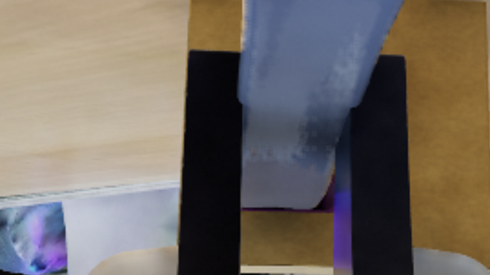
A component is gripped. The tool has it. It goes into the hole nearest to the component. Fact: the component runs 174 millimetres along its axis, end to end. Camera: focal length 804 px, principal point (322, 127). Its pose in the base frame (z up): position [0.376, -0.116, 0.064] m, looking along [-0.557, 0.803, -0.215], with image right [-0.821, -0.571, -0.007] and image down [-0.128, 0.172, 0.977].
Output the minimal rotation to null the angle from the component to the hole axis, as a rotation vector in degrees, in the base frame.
[-5, -3, 1]
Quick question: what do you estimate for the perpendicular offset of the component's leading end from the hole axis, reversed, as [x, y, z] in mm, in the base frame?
[-0.9, -0.5, -4.0]
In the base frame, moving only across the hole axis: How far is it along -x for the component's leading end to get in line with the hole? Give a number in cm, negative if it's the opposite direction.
0.09
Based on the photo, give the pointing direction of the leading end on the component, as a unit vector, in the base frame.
[-0.48, 0.87, 0.10]
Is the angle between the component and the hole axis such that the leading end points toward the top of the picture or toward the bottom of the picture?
Down
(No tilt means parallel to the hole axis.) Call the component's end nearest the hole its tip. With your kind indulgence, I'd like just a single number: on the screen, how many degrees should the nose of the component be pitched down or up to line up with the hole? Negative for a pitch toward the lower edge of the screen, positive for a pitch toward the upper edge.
+5°
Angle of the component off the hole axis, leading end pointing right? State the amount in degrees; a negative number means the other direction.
-1
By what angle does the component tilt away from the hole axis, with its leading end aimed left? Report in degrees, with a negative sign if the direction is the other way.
1
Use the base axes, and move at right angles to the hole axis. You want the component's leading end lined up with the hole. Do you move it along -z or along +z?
-z
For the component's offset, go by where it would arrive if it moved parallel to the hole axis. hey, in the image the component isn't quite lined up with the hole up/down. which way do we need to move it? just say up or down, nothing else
up
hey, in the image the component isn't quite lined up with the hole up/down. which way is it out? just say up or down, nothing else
down
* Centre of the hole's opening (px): (279, 184)
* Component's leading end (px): (274, 201)
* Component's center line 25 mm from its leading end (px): (280, 172)
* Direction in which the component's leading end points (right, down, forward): [-0.10, 0.31, 0.95]
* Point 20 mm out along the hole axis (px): (283, 169)
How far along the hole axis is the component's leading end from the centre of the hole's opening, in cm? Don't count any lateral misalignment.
Unclear from nearly end-on: probably 0.00 to 0.50 cm. A look from the side would help.
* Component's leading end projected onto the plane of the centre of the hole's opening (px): (274, 202)
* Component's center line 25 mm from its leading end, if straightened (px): (278, 185)
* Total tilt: 6°
